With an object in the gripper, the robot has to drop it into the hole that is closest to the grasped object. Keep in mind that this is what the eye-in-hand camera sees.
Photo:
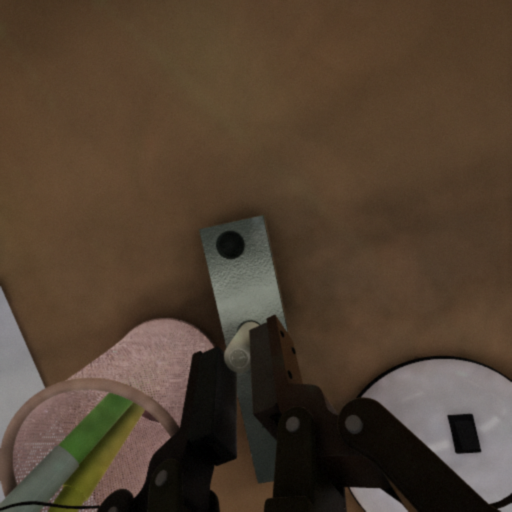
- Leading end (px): (251, 334)
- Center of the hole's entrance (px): (250, 333)
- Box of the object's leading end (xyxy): [238, 321, 263, 346]
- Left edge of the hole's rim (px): (236, 330)
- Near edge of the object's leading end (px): (253, 321)
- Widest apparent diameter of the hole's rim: 28 px
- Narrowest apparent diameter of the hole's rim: 27 px
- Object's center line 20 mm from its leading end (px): (245, 345)
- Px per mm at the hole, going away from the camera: 1.5
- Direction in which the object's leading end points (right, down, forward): [0.14, -0.04, 0.99]
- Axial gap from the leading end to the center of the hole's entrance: 8.8 mm
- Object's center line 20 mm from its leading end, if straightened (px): (248, 347)
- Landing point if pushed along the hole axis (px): (252, 329)
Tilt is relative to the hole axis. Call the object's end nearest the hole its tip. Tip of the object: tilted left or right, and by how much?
Right by 5°
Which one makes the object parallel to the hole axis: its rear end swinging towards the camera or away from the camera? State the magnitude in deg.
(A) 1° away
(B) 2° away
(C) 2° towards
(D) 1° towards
B
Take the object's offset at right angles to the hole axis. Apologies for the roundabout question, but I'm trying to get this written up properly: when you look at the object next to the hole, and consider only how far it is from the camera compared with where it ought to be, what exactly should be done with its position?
Move it farther from the camera
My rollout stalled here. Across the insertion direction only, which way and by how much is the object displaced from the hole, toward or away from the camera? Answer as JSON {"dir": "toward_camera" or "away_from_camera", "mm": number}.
{"dir": "toward_camera", "mm": 3.2}
